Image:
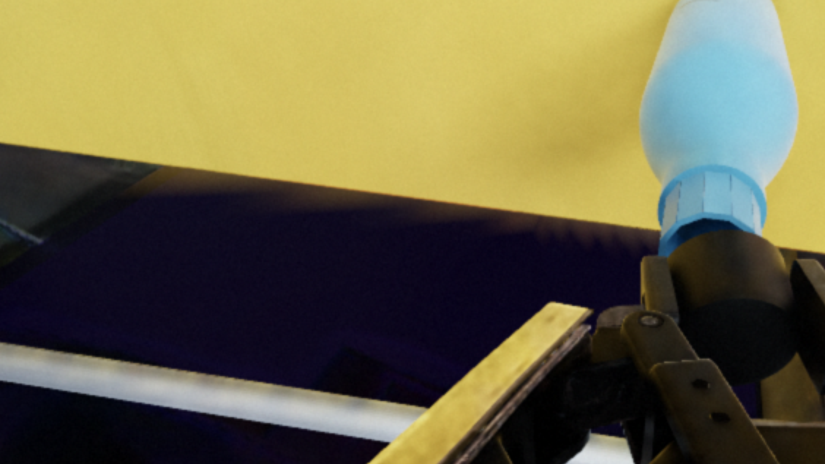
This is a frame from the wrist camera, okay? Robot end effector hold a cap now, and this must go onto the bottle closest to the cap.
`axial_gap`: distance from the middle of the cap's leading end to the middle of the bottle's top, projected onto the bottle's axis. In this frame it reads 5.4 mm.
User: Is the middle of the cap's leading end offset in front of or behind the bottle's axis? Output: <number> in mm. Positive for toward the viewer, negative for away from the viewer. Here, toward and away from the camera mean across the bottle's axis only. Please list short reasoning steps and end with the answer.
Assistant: Leading end at [721, 278], bottle at [709, 257]
Gap along the axis ≈ 5.4 mm
Pushed straight on, it lands at [721, 268]
Its miss has a component of 10.5 px away from the viewer
Scale that way ≈ 2.66 px/mm
Offset = 10.5 / 2.66 = 3.9 mm
Final answer: -3.9

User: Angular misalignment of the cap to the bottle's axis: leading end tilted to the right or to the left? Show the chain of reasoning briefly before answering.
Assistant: Leading end at [721, 278]
20 mm back along its center line: [730, 327]
If it were straight, that would be at [721, 323]
The difference has a component of 8.7 px to the right
At about 3.7 px/mm, that's 8.7 / 3.7 = 2.4 mm
Its rear end leans asin(2.4 / 20) = 7° that way, so its leading end points to the left
Final answer: Left

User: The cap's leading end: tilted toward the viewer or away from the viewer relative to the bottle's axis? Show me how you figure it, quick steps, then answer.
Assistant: If it were straight, the cap would be seen about 37° from end-on
It's seen about 43° from end-on
Its rear end leans 43 - 37 = 6° away from the viewer, so its leading end points toward the viewer
Final answer: Toward
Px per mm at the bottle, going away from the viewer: 2.7
